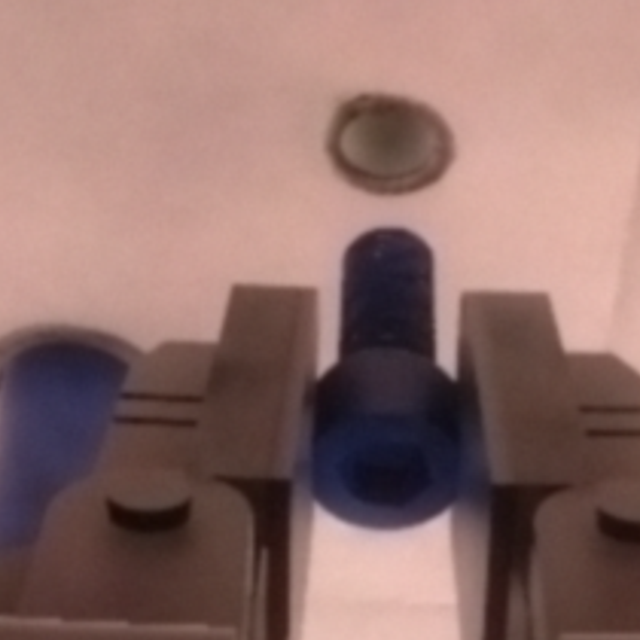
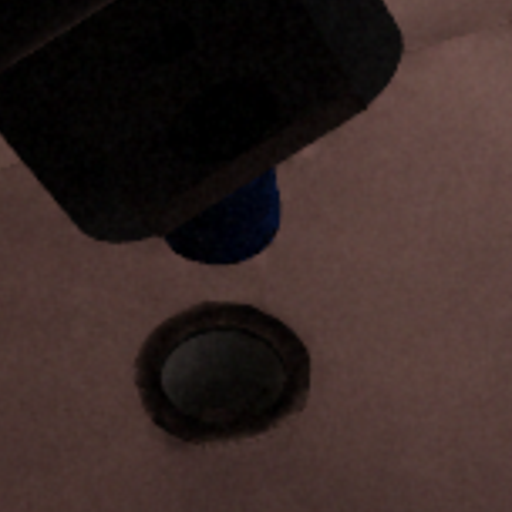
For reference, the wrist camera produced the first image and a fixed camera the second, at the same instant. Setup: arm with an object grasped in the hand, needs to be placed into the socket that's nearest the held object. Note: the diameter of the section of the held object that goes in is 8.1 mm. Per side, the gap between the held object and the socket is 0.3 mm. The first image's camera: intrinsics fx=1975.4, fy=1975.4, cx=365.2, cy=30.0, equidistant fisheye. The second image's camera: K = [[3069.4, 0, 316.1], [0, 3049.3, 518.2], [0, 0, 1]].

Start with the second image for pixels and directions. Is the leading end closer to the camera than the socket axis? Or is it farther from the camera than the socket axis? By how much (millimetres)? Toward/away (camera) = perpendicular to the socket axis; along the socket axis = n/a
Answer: Farther, 0.4 mm
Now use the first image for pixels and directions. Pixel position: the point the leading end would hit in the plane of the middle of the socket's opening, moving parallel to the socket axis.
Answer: (391, 146)
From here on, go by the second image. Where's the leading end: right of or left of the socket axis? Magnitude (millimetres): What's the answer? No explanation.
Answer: Left, 0.1 mm
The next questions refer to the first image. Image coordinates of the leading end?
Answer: (388, 261)
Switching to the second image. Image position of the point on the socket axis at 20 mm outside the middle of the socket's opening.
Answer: (222, 186)
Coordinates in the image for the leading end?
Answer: (221, 222)
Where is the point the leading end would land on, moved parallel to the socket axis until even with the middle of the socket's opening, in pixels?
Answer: (222, 368)
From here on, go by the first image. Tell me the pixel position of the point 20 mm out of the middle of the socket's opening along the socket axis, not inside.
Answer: (382, 291)
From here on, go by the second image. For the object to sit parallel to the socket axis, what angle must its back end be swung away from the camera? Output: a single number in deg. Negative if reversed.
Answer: +2
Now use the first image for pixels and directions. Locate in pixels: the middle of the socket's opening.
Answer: (387, 145)
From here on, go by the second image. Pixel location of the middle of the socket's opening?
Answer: (223, 373)
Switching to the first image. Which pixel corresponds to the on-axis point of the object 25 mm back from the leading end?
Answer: (385, 448)
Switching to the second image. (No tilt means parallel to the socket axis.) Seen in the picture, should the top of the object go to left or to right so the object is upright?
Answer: right
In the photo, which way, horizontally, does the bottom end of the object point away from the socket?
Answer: Right
